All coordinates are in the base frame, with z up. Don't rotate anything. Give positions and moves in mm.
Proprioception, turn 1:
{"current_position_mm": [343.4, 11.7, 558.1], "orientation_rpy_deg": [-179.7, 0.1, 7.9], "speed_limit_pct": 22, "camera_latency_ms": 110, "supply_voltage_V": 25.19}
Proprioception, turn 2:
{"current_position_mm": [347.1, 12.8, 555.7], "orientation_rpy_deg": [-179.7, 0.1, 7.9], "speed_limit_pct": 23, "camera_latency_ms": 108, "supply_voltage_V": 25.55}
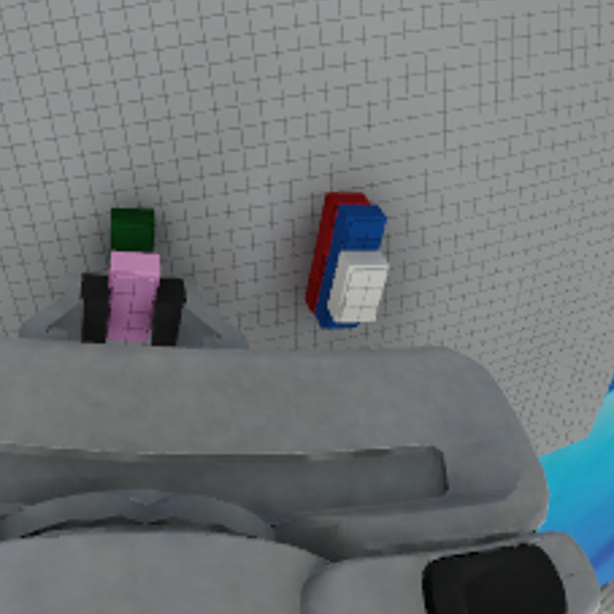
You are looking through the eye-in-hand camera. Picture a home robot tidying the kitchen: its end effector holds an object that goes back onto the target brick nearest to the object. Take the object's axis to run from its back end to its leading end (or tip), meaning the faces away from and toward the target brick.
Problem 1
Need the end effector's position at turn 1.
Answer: [343.4, 11.7, 558.1]
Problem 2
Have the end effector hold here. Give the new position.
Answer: [347.1, 12.8, 555.7]
